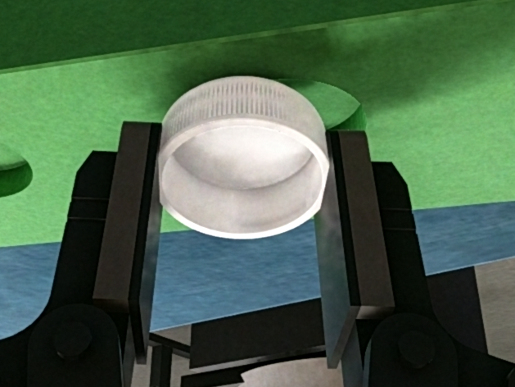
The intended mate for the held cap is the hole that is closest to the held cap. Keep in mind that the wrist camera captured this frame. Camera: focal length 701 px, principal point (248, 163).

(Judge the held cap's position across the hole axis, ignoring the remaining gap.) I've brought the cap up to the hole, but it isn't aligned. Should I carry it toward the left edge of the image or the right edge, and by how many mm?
The right edge, 9 mm
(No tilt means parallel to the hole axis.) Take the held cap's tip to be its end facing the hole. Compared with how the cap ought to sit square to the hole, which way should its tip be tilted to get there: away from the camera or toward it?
Toward it
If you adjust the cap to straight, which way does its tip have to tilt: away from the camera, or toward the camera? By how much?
Toward the camera, 13 degrees
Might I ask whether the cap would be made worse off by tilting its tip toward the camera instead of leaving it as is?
No
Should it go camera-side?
No.
